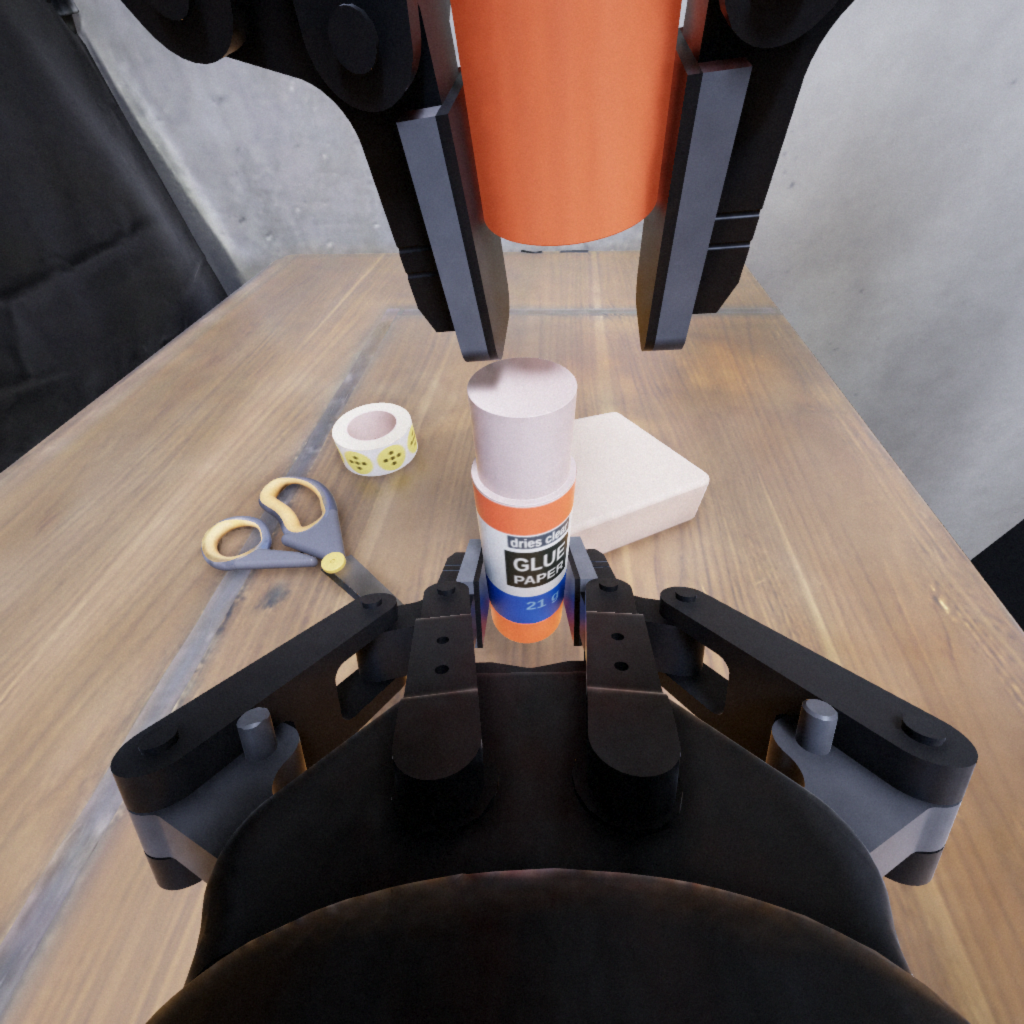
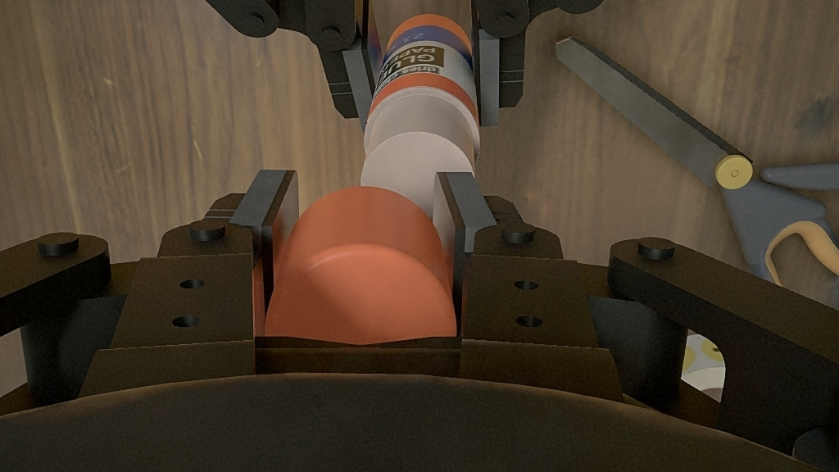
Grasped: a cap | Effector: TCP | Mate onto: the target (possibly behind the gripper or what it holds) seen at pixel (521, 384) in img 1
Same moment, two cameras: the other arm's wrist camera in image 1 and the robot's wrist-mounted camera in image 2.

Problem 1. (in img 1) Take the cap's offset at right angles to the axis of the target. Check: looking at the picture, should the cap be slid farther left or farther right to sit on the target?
Farther left
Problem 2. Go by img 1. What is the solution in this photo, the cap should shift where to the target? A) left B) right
A
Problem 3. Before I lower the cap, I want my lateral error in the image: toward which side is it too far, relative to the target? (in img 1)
The right.
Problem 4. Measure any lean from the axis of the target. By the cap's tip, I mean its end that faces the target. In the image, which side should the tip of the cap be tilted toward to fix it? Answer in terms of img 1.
Left
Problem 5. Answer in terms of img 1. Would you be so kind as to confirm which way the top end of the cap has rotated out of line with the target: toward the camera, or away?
Toward
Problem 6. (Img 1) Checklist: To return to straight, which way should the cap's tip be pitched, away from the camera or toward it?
The tip should be pitched 8° toward the camera.
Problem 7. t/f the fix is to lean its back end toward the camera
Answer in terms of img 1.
false
